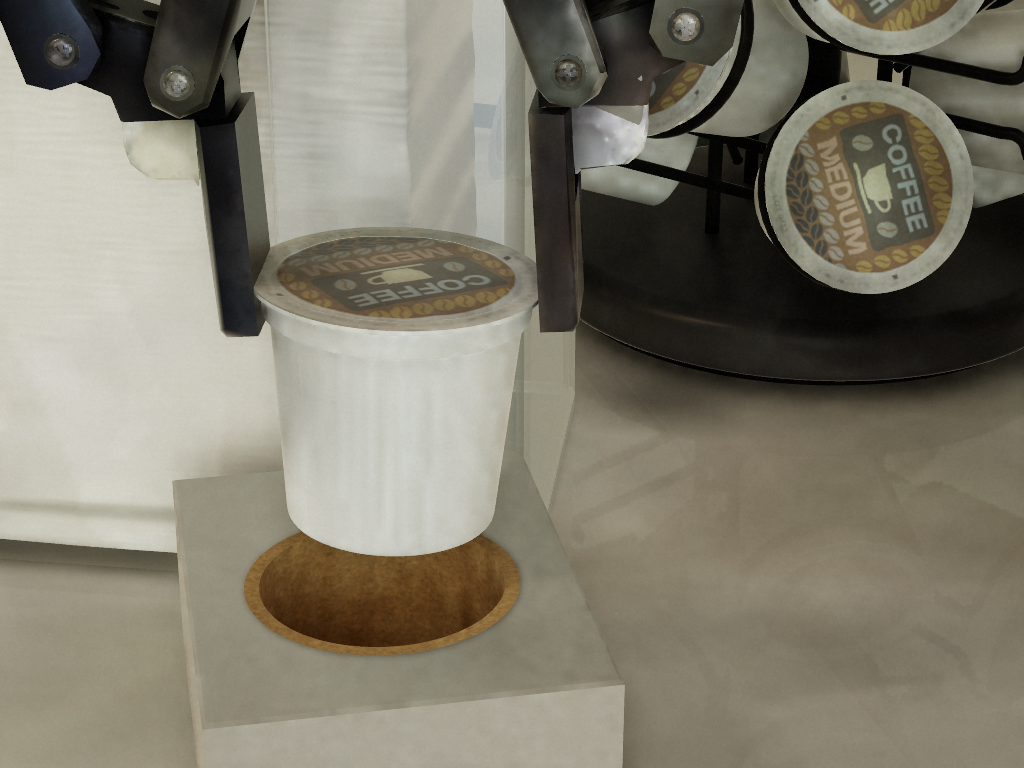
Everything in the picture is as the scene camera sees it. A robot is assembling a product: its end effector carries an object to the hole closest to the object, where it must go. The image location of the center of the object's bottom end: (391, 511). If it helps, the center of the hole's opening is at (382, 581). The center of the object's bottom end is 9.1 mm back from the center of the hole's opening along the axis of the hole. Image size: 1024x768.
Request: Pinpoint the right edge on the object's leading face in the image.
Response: (494, 512)
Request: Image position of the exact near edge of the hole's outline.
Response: (383, 647)
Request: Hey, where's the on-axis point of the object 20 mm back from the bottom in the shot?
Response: (393, 408)
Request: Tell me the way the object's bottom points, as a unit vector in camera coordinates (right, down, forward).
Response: [-0.05, 0.92, 0.39]
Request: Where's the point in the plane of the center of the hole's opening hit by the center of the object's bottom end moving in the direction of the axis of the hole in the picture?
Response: (392, 555)
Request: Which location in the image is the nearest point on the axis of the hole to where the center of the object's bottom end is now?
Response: (381, 536)
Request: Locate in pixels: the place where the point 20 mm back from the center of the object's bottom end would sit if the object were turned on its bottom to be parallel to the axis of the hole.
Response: (388, 410)
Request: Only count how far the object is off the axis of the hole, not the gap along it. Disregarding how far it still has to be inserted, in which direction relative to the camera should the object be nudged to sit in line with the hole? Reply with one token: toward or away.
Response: toward
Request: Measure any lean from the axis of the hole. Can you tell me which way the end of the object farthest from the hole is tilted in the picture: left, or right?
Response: Right
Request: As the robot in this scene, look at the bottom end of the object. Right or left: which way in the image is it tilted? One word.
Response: left
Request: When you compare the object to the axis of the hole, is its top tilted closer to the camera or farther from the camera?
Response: farther
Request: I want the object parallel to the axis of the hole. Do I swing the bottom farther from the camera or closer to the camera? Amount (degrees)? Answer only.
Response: 2° farther
